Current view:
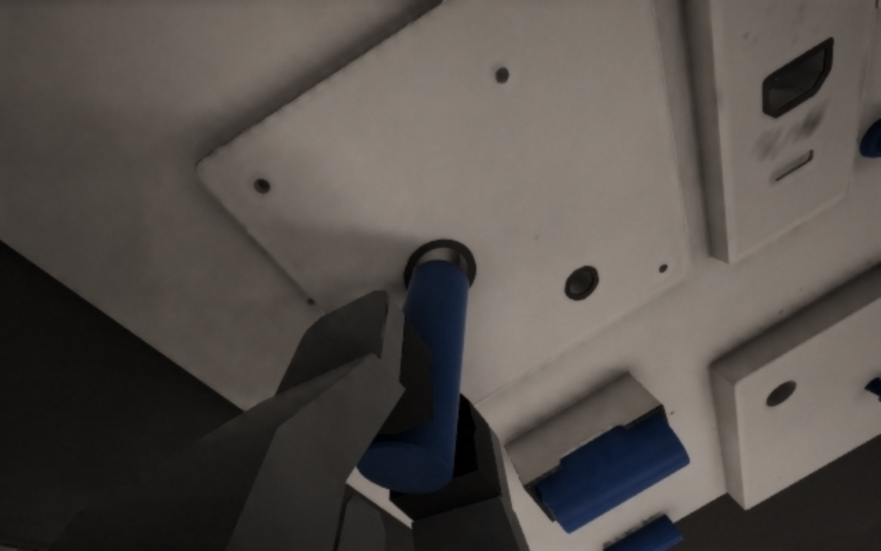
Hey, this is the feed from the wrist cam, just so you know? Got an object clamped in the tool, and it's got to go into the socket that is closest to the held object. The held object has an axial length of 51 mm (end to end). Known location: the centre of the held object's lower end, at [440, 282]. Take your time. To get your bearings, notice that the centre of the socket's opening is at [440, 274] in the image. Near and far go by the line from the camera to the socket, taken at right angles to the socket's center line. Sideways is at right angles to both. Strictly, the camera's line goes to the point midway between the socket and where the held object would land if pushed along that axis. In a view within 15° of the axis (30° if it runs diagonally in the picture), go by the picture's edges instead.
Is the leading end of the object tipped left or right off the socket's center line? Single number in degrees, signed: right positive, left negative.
22
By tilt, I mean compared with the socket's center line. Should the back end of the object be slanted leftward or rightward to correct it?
It should be slanted rightward.
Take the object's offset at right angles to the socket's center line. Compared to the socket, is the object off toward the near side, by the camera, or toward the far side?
Toward the near side, 0.8 mm.
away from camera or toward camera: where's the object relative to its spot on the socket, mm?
toward camera, 0.8 mm
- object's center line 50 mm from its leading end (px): [403, 468]
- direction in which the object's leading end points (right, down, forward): [0.12, -0.58, 0.81]
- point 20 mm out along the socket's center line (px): [460, 310]
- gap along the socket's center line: 5.4 mm
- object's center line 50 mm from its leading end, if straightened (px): [518, 434]
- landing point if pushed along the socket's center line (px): [435, 274]
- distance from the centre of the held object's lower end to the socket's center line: 1.5 mm
